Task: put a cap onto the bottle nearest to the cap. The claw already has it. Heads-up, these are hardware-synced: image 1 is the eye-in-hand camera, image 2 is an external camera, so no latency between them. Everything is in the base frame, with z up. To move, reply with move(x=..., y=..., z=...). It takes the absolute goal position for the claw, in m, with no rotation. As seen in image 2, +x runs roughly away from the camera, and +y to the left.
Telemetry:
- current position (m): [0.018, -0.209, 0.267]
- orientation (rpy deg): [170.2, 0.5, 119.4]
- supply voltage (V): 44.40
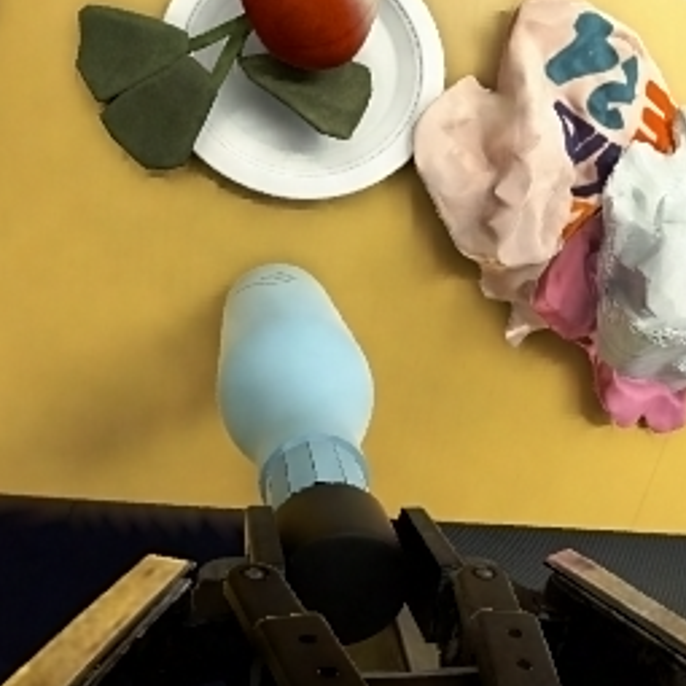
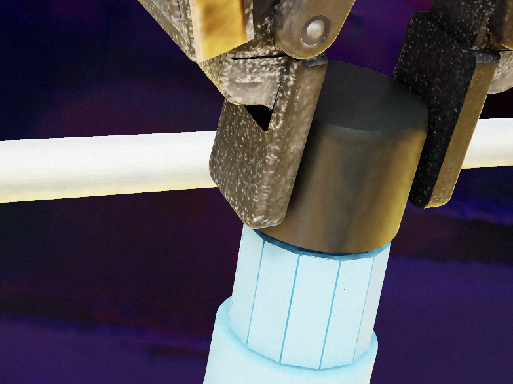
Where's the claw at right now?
[0.018, -0.209, 0.267]
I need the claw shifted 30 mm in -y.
move(x=0.018, y=-0.239, z=0.267)
